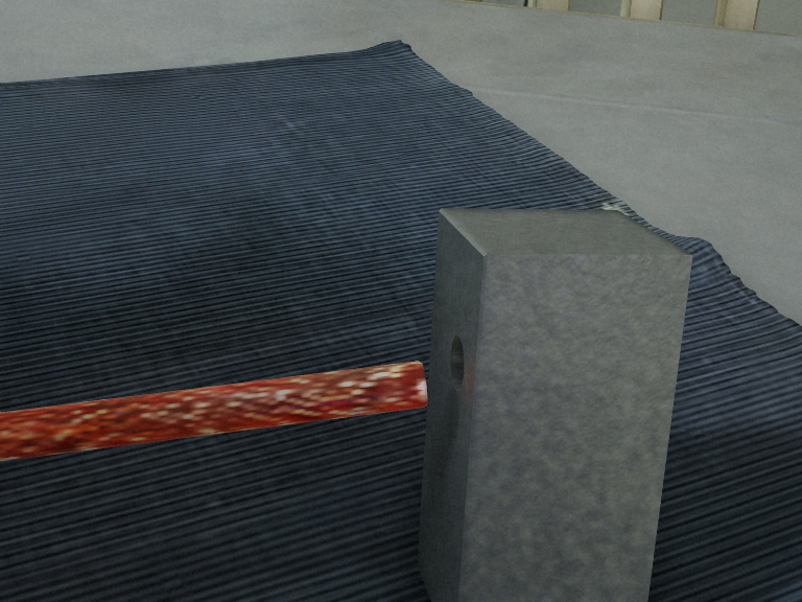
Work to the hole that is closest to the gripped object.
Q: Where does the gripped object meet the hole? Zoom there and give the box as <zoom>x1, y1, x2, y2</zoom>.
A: <zoom>270, 310, 470, 510</zoom>
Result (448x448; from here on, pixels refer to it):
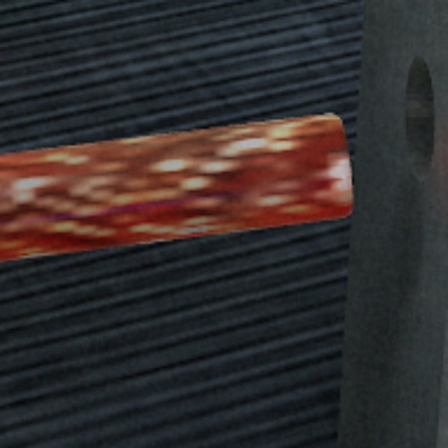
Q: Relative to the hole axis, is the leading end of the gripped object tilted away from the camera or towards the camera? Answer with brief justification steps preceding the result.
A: If it were straight, the gripped object would be seen about 78° from end-on
It's seen about 84° from end-on
Its tail end leans 84 - 78 = 6° away from the camera, so its leading end points towards the camera
=> towards
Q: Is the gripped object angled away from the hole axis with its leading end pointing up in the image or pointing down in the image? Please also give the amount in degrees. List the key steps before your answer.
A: Leading end at (344, 164)
10 mm back along its center line: (223, 179)
If it were straight, that would be at (224, 167)
The difference has a component of 12.9 px down in the image
At about 12.33 px/mm, that's 12.9 / 12.33 = 1.0 mm
Its tail end leans asin(1.0 / 10) = 6° that way, so its leading end points up in the image
=> up, 6 degrees
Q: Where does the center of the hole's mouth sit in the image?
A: (419, 118)
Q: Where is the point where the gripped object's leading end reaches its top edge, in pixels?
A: (338, 112)
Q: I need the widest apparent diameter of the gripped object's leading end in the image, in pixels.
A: 105 px
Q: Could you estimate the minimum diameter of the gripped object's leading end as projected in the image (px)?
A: 12 px
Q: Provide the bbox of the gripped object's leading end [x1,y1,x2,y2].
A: [335, 112, 353, 217]
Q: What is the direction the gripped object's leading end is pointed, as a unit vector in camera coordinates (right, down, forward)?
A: [0.99, -0.12, 0.10]
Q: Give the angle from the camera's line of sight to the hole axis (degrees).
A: 76 degrees
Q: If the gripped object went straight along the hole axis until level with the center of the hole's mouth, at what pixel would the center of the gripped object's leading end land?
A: (427, 163)
